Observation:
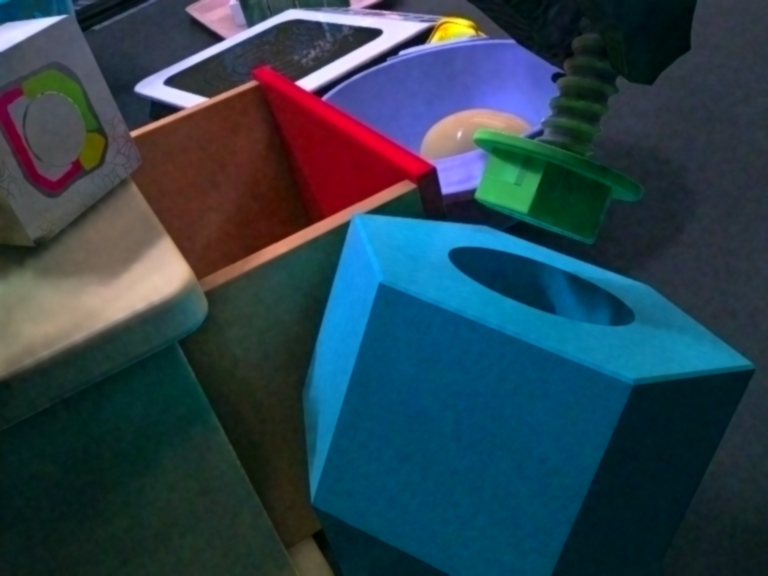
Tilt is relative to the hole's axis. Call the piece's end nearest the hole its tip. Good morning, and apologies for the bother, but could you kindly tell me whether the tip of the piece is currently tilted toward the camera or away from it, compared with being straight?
Toward

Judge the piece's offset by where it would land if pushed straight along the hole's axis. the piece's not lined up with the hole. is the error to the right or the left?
to the left

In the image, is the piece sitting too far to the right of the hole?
No

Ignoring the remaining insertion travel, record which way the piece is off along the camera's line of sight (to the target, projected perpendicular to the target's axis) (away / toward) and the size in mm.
Away, 6 mm
